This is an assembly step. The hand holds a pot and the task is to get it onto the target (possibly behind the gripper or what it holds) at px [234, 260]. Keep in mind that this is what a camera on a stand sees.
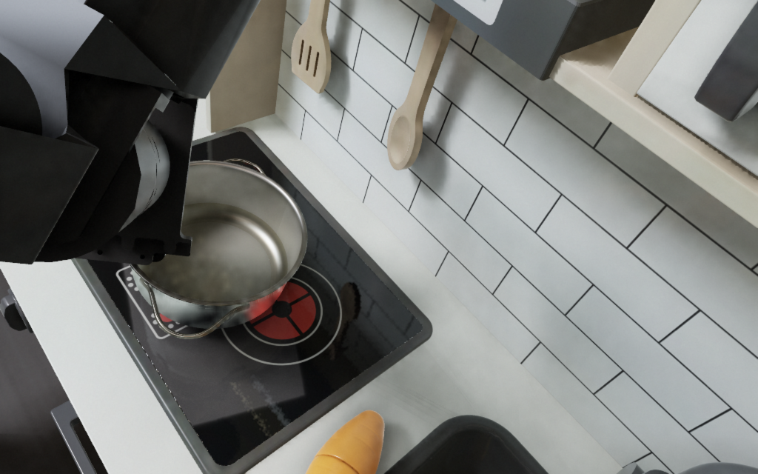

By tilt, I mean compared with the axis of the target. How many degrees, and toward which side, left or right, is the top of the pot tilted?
5 degrees, right

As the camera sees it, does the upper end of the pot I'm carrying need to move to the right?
No

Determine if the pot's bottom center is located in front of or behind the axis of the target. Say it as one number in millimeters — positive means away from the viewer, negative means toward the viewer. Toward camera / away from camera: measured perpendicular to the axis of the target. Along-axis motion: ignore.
-14.9

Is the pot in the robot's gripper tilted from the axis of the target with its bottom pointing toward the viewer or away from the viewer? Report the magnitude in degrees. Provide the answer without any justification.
away, 3 deg

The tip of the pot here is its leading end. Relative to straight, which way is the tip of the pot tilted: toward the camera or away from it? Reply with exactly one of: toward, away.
away

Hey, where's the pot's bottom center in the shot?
(212, 268)

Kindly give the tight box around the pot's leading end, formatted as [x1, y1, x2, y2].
[142, 218, 276, 326]

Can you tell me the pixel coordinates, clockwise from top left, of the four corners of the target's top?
(44, 192), (242, 129), (425, 328), (220, 473)

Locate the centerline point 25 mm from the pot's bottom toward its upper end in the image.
(215, 249)

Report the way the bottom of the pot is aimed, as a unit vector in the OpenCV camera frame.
[-0.31, 0.59, 0.75]

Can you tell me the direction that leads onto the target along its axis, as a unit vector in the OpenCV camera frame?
[-0.22, 0.64, 0.74]

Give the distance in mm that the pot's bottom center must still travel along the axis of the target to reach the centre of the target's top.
9.8 mm

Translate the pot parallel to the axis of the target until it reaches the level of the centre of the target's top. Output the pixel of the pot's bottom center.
(212, 276)
